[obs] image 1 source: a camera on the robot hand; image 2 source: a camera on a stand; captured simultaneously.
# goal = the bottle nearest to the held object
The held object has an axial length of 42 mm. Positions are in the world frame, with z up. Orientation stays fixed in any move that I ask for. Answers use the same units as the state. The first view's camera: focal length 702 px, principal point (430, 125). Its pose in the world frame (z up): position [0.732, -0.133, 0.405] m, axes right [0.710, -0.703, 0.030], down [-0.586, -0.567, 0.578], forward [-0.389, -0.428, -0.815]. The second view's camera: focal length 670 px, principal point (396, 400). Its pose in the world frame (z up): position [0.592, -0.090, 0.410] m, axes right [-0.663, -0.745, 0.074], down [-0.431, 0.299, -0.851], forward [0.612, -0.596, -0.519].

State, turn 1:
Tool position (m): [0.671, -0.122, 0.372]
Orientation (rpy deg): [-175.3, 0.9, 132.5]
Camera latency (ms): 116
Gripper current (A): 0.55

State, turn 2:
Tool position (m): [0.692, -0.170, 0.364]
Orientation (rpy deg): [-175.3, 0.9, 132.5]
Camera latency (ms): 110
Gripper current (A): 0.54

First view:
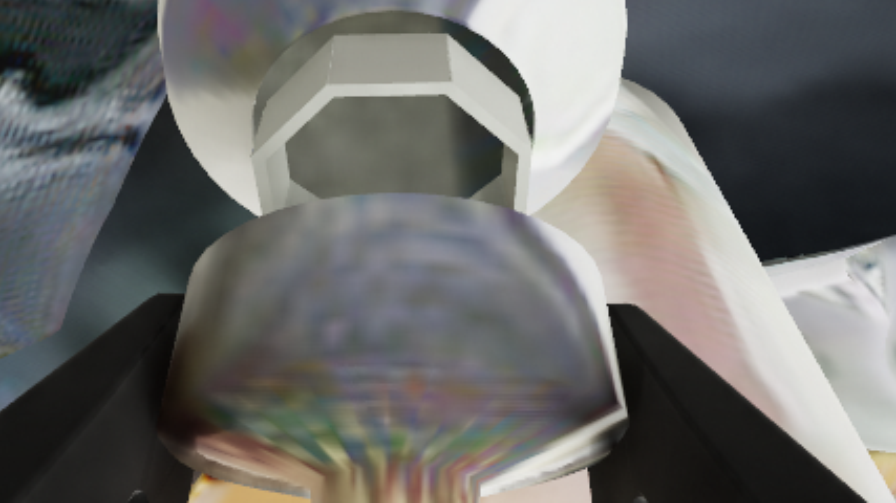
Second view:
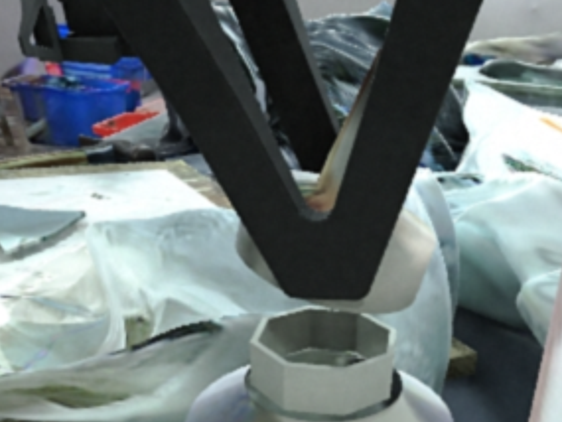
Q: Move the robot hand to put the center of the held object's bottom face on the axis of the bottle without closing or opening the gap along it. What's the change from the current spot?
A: [0.000, 0.000, 0.000]
